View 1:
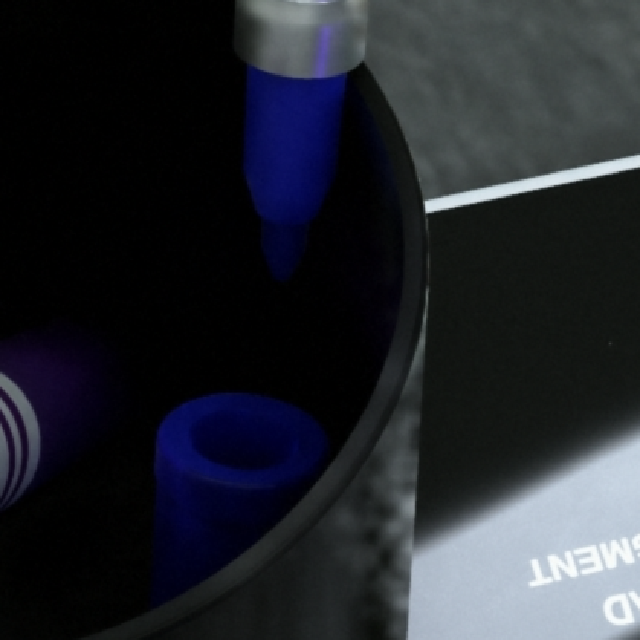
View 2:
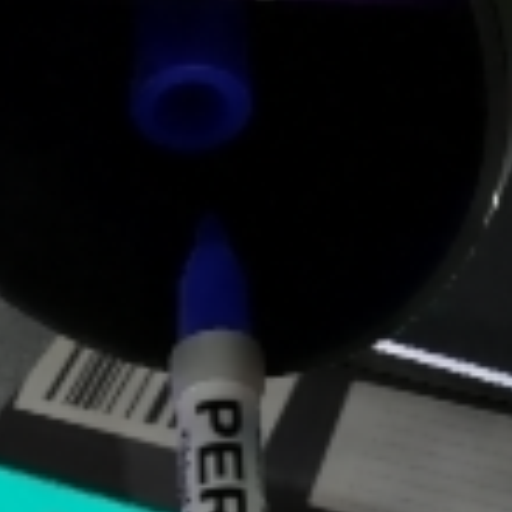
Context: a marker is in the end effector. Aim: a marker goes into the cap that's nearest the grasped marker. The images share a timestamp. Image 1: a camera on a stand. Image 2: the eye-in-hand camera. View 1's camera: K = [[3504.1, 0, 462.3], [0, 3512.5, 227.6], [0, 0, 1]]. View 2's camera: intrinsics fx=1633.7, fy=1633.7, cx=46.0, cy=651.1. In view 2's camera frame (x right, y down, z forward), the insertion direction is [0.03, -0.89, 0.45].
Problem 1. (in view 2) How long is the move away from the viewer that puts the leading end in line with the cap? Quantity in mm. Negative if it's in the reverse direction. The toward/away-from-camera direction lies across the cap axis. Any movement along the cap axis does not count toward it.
-2.8
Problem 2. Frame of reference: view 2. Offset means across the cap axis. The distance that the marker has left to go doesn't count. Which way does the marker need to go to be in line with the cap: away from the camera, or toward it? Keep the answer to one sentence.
It needs to go toward the camera.
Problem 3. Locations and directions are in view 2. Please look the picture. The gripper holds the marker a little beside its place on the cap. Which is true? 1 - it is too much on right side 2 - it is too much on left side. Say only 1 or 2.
1
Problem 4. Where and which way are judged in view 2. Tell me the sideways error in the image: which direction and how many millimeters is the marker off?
Right, 2.2 mm
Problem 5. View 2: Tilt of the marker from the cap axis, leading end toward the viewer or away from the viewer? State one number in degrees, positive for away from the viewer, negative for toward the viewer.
0
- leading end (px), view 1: [281, 277]
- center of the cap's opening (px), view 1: [244, 438]
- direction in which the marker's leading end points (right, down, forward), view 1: [-0.09, 0.87, 0.48]
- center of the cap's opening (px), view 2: [191, 110]
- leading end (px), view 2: [209, 215]
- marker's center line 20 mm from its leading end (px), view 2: [215, 339]
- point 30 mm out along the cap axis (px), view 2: [194, 289]
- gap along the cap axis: 15.7 mm
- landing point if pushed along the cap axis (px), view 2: [207, 125]
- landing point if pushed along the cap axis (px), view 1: [267, 422]
